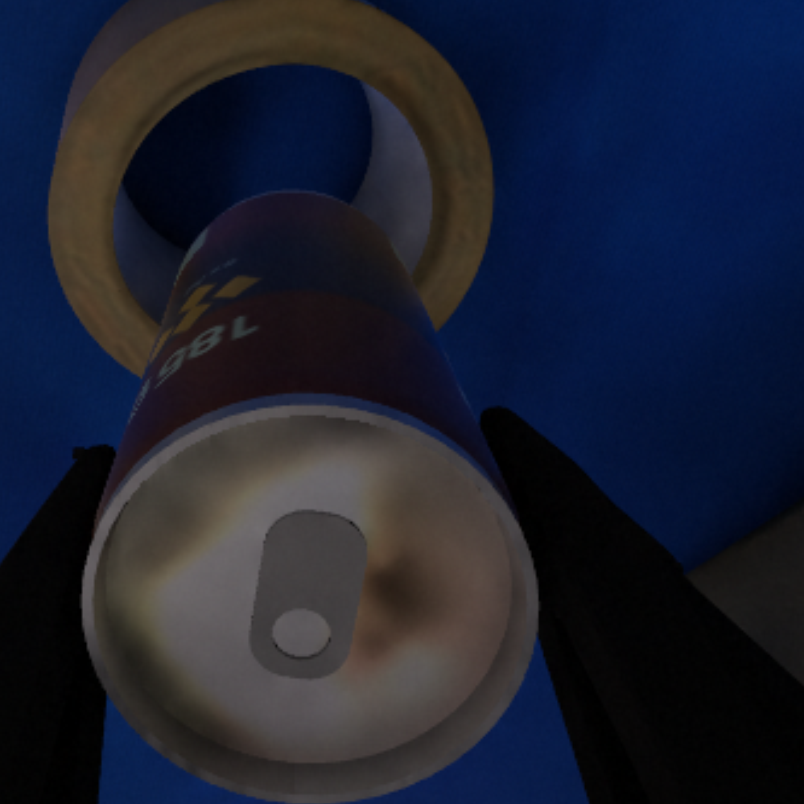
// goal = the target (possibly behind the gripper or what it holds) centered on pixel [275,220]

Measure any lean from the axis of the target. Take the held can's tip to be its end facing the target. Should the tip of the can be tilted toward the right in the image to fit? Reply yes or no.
no

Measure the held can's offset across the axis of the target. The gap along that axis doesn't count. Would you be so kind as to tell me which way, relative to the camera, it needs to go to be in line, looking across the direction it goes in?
Toward the camera

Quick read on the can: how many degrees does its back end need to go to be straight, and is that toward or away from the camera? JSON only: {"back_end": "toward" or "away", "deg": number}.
{"back_end": "away", "deg": 11.9}
